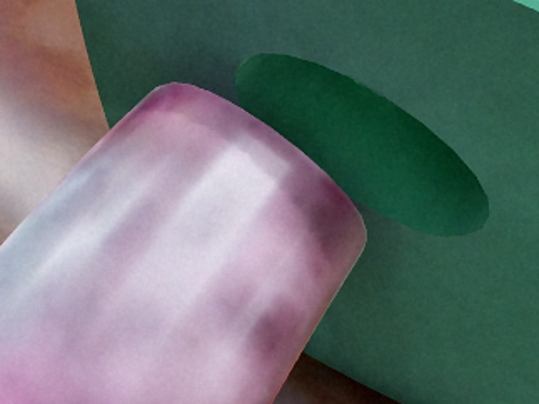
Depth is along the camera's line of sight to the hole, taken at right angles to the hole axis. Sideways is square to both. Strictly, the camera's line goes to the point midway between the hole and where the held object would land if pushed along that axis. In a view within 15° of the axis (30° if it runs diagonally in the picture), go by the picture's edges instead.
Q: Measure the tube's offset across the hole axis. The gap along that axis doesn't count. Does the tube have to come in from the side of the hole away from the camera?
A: Yes
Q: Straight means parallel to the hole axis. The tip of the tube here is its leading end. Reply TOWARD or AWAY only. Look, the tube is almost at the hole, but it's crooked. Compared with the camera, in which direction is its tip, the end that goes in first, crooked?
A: TOWARD
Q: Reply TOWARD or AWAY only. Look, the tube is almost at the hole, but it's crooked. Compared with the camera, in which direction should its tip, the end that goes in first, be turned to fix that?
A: AWAY
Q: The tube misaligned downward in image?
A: No
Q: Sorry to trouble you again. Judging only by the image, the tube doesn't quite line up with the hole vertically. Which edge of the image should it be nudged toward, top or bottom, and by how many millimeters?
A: Bottom, 7.7 mm
